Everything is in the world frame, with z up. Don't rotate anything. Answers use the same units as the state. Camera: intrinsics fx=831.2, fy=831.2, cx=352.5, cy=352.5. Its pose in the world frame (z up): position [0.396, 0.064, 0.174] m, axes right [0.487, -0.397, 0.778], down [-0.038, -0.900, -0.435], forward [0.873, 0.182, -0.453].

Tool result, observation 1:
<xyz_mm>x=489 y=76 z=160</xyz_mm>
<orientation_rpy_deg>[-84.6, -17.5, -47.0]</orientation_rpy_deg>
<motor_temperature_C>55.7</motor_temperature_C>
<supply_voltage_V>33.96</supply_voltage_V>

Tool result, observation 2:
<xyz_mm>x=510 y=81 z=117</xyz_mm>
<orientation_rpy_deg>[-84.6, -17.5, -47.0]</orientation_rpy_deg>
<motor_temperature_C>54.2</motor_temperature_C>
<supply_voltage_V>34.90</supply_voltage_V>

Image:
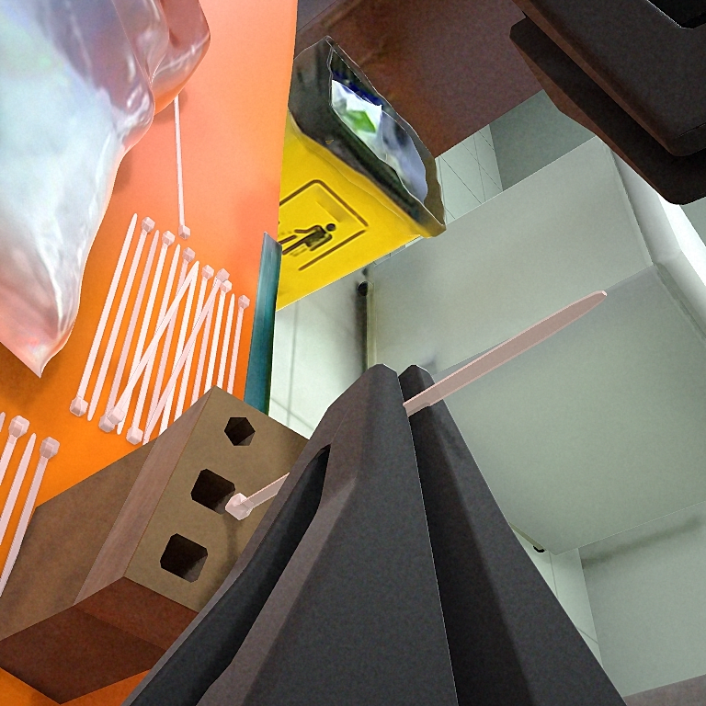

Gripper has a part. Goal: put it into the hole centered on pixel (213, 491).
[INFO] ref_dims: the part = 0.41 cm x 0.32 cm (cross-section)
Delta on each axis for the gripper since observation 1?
x=21 y=5 z=-43

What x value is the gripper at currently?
510 mm

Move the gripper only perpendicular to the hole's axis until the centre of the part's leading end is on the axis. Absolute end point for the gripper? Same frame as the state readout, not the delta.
x=508 y=86 z=116
